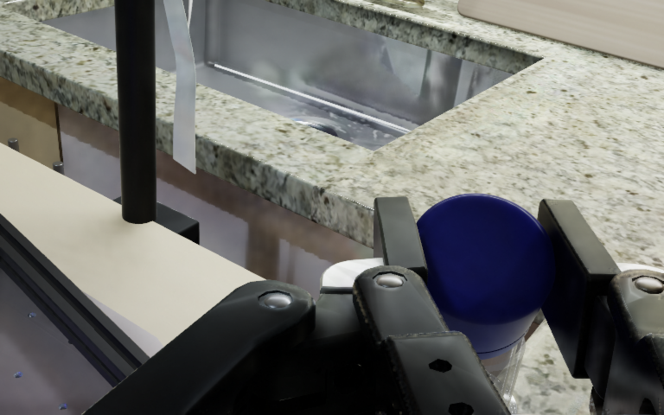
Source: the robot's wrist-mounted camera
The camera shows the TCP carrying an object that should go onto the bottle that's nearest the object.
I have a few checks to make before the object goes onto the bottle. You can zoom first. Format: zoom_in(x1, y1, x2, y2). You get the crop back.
zoom_in(340, 100, 630, 390)
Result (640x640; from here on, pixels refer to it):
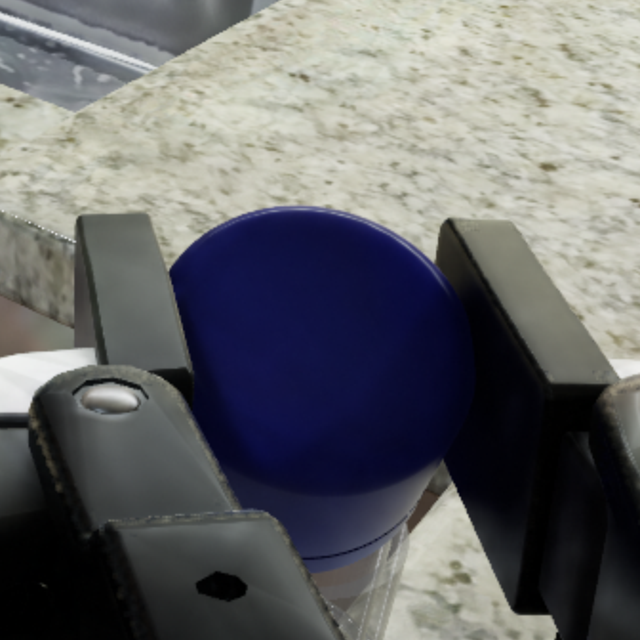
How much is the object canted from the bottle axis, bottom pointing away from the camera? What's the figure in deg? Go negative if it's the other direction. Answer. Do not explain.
27
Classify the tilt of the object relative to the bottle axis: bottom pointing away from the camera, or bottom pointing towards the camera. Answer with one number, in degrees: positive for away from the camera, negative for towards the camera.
27
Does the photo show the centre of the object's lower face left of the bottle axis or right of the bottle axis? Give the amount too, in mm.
2 mm left
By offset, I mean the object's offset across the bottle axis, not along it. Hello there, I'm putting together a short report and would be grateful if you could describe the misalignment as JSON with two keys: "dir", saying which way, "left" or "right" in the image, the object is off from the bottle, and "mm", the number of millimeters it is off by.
{"dir": "left", "mm": 2}
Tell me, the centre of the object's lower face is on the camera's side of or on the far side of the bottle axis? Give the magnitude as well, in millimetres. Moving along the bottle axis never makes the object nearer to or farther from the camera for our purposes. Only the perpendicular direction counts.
2 mm to the far side
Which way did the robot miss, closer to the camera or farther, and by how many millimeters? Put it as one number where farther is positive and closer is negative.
+2 mm
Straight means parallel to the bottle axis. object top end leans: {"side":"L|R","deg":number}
{"side":"R","deg":4}
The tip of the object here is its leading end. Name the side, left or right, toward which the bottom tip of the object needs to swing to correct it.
right
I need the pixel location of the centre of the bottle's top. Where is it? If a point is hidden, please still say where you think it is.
(286,516)
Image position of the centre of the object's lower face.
(279,436)
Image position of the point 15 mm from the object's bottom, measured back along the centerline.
(304,365)
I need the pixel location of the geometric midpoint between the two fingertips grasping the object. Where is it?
(282,307)
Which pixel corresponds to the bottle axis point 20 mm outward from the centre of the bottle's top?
(321,354)
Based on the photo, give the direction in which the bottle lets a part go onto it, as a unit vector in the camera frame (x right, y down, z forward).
[-0.08, 0.86, 0.50]
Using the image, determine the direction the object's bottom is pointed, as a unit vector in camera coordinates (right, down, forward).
[-0.01, 0.55, 0.84]
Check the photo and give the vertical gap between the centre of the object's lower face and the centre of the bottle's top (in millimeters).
8
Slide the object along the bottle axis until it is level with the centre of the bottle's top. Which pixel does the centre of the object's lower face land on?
(265,501)
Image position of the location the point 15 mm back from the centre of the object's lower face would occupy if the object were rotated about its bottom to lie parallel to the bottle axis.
(305,312)
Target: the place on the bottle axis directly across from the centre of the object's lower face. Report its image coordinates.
(300,451)
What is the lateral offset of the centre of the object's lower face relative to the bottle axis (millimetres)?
3
